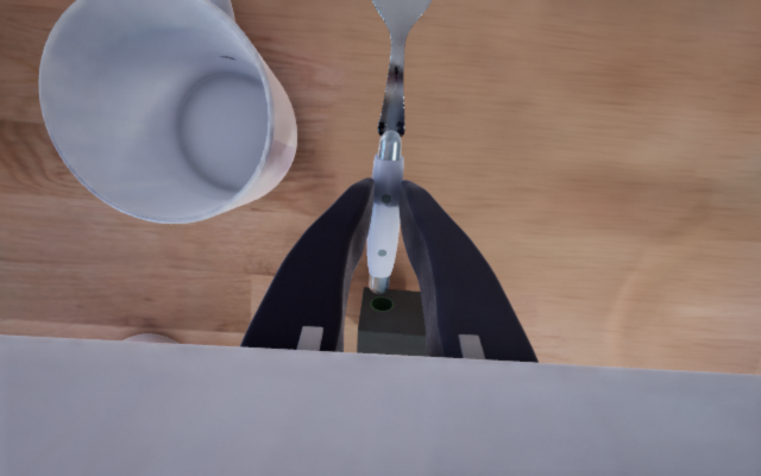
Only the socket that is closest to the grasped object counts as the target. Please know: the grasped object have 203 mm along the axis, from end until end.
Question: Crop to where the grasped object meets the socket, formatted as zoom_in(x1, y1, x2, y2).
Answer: zoom_in(320, 230, 440, 350)
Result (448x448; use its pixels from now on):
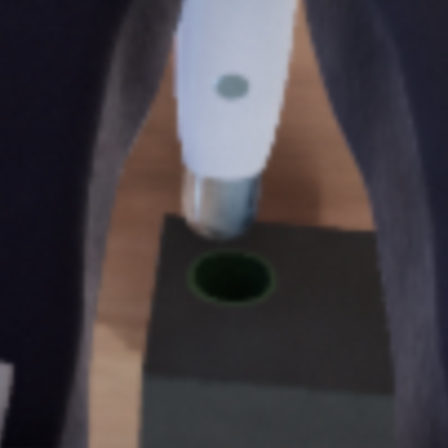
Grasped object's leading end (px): (218, 232)
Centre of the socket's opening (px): (232, 277)
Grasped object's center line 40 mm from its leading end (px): (232, 50)
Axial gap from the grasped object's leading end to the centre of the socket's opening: 11.1 mm
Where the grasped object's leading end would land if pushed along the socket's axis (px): (215, 276)
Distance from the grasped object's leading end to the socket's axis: 3.0 mm
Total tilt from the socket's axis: 1 deg
